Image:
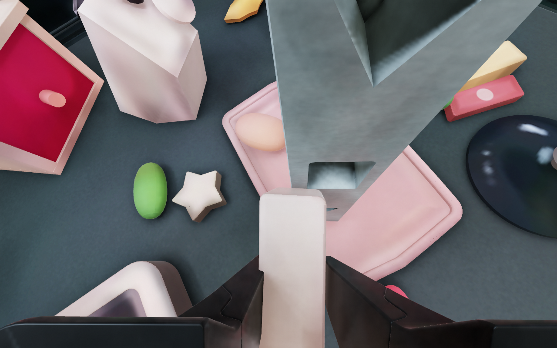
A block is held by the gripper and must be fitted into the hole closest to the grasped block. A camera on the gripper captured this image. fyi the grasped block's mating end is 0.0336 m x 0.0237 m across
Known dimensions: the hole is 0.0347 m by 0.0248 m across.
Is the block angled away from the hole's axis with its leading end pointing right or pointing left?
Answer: right
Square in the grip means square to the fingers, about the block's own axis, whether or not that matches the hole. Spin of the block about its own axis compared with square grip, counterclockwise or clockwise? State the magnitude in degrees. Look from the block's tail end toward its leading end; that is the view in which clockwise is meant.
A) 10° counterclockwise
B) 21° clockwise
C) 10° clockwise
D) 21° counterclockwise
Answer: A
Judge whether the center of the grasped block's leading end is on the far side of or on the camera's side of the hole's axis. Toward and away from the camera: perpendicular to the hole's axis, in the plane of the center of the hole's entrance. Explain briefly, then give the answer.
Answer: Leading end at [295, 190], hole at [336, 177]
Gap along the axis ≈ 7.8 mm
Pushed straight in, it lands at [295, 172]
Its miss has a component of 5.9 px towards the camera
Scale that way ≈ 0.8 px/mm
Offset = 5.9 / 0.8 = 7.4 mm
Final answer: camera's side
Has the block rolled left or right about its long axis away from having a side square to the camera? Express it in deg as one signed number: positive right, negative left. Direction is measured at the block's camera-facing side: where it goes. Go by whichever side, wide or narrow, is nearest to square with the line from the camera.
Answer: -4
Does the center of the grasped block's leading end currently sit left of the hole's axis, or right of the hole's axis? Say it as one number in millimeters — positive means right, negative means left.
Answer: -17.4
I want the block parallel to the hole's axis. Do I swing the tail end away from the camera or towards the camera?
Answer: towards
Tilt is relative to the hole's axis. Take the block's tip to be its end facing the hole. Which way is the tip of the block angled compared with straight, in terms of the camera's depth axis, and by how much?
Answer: Toward the camera, 22°
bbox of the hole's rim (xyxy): [306, 161, 377, 189]
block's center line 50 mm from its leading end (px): [292, 310]
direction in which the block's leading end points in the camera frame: [0.02, -1.00, -0.02]
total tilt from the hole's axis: 22°
